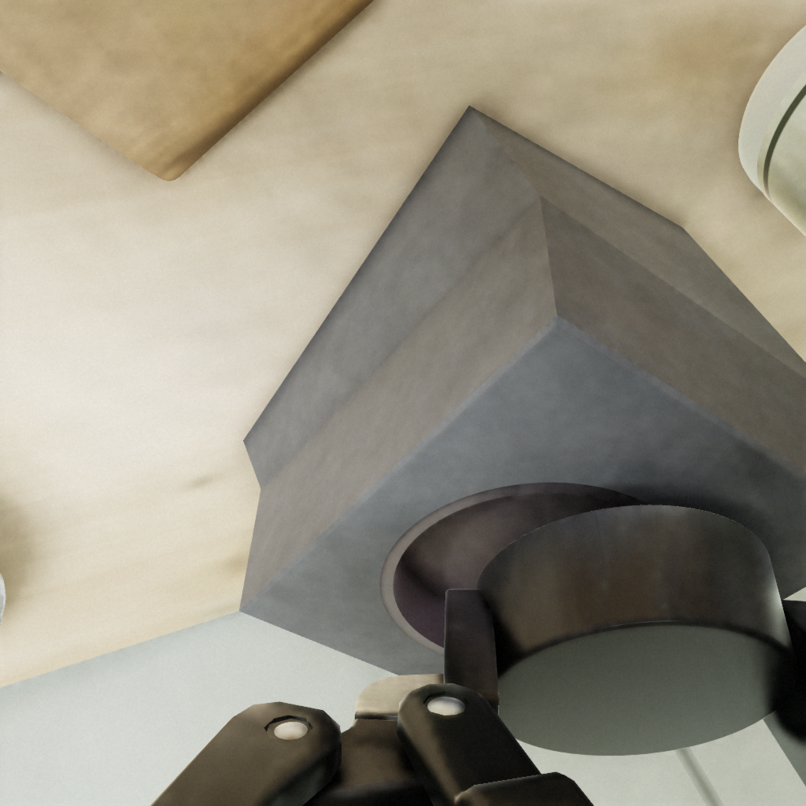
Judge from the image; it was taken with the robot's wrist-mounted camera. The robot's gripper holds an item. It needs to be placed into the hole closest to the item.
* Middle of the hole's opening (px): [534, 586]
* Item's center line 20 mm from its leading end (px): [638, 699]
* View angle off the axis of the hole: 55 deg
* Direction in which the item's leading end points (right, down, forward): [0.00, -0.75, 0.66]
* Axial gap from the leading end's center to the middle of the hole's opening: 5.8 mm
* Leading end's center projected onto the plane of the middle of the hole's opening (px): [614, 560]

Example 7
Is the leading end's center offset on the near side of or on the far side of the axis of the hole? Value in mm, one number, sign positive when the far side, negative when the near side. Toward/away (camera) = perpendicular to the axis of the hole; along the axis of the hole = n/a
-5.6

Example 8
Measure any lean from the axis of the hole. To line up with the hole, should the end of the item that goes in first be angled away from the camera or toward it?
away

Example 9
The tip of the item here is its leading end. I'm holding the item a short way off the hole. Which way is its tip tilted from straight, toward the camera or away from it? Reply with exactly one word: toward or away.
toward

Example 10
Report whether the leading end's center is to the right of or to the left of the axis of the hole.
Right

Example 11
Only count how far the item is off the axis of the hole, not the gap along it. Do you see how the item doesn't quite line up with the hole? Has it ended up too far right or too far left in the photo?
It's ended up too far right.
